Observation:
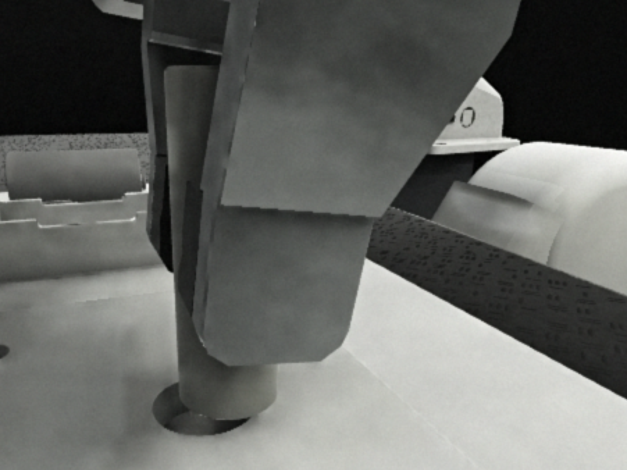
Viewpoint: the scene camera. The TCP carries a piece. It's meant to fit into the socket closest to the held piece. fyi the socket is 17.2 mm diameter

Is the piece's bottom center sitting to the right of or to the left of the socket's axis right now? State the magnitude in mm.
4.0 mm right
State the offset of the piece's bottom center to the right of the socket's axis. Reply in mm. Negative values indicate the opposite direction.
4.0
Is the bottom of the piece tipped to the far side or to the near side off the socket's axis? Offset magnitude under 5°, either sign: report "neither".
neither
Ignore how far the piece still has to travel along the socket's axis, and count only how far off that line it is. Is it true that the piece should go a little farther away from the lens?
Yes
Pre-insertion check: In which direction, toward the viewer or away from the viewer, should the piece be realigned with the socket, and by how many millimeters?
Away from the viewer, 1.4 mm
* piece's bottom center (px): [228, 392]
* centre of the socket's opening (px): [205, 402]
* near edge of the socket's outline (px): [205, 434]
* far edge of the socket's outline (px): [205, 375]
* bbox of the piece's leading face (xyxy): [179, 367, 277, 422]
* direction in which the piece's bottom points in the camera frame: [-0.02, 0.93, 0.38]
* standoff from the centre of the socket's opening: 2.7 mm
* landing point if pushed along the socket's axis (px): [229, 406]
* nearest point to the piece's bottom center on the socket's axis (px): [204, 388]
